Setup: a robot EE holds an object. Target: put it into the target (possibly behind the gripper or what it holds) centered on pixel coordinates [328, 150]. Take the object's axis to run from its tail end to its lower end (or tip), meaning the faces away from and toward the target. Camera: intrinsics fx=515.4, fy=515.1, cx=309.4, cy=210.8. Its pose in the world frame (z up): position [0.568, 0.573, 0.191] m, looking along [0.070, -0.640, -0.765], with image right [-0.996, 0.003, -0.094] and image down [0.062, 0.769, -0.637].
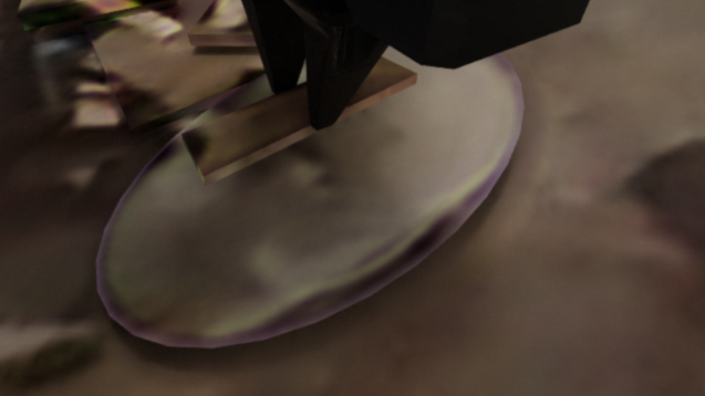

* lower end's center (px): (301, 114)
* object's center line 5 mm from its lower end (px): (301, 105)
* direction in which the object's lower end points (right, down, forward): [0.04, 0.67, 0.74]
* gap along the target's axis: 20.8 mm
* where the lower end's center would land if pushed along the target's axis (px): (306, 146)

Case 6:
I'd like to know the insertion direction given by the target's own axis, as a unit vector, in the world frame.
[0.00, 0.00, -1.00]

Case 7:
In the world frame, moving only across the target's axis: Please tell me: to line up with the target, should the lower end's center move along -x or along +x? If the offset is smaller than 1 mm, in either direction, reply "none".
-x

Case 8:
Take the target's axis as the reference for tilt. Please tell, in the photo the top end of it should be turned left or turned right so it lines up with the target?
left

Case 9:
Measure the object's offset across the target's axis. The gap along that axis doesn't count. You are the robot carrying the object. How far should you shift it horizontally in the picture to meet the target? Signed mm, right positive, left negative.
+10.7 mm

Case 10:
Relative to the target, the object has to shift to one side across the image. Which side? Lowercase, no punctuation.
right

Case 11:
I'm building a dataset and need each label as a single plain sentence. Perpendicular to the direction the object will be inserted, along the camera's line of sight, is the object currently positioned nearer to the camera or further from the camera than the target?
It is positioned further from the camera.

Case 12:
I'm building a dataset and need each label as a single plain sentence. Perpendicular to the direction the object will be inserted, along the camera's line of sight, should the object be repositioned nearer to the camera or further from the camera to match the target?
It should be repositioned nearer to the camera.

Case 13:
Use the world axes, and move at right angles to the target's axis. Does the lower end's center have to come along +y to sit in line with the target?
yes

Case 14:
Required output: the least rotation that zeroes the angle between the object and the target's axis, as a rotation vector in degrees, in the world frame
[-2, 3, 0]

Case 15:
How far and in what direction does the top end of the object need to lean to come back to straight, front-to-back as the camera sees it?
2° toward the camera

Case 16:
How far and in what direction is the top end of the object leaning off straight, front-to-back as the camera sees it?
2° away from the camera
